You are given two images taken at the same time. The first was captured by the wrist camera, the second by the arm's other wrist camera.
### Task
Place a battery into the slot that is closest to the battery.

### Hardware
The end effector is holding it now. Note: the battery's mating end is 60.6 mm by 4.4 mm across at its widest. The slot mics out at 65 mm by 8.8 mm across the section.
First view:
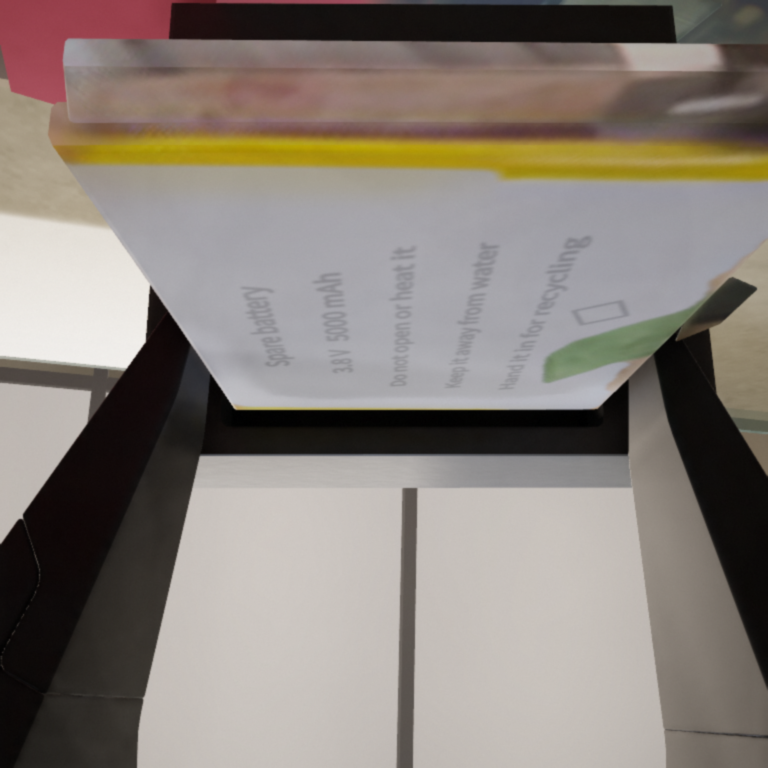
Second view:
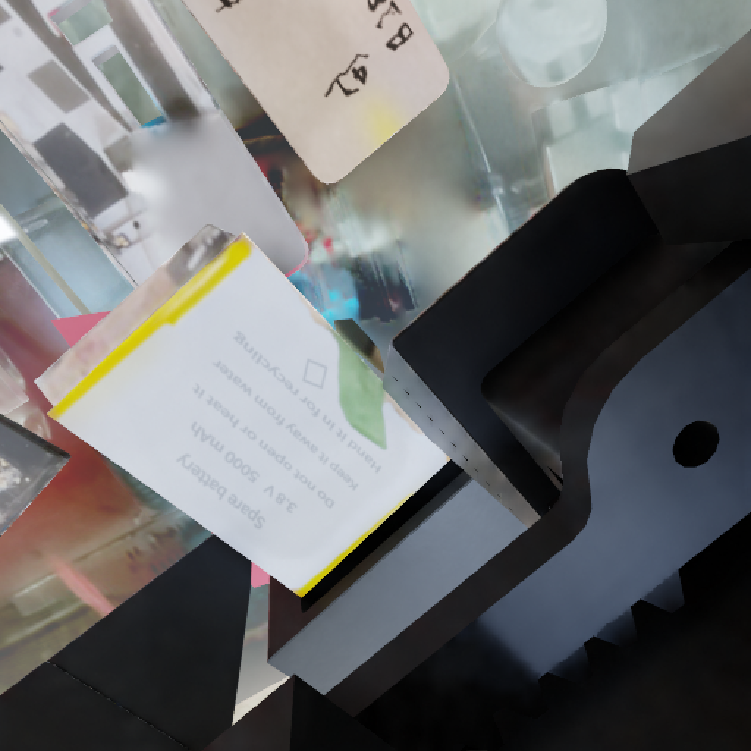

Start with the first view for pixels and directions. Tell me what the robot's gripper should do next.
It's lined up and straight, so slide it straight in.
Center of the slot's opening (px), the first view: (412, 401)
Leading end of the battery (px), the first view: (415, 399)
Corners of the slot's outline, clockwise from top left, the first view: (222, 376), (600, 376), (604, 426), (219, 426)
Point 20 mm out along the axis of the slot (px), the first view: (418, 367)
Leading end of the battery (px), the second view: (376, 526)
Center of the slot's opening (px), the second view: (381, 531)
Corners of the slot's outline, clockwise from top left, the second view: (299, 592), (456, 453), (468, 466), (301, 615)
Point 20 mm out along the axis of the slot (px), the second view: (337, 491)
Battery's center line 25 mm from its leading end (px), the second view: (318, 475)
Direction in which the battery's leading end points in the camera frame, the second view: [0.64, 0.69, 0.35]
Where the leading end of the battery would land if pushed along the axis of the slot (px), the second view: (382, 531)
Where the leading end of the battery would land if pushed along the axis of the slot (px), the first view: (414, 403)
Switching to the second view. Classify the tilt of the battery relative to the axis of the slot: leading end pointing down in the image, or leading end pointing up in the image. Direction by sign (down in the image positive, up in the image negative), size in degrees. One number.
-1
